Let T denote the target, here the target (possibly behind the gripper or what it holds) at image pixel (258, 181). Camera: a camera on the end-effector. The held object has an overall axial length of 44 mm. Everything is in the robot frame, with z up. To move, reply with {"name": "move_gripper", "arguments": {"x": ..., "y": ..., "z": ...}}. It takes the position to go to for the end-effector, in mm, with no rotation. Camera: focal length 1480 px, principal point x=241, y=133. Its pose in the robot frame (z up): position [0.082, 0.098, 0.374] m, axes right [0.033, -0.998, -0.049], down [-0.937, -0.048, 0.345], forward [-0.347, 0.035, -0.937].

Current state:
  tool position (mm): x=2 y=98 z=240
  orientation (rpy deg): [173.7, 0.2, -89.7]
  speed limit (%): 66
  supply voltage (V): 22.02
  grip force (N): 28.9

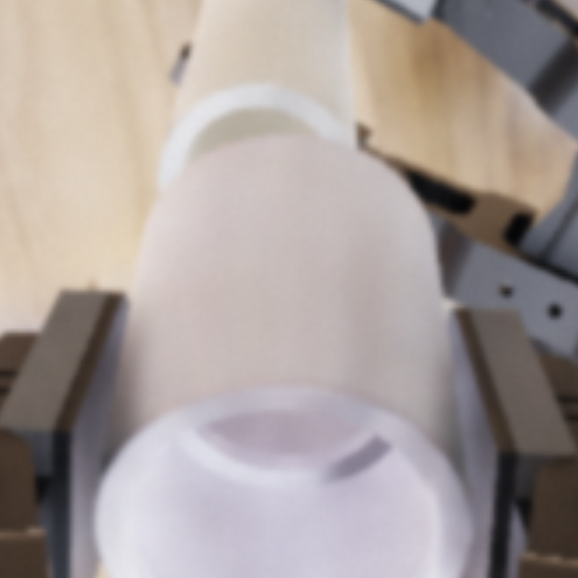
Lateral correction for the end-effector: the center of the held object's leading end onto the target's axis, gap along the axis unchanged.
{"name": "move_gripper", "arguments": {"x": 0, "y": 102, "z": 240}}
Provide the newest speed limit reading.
66%
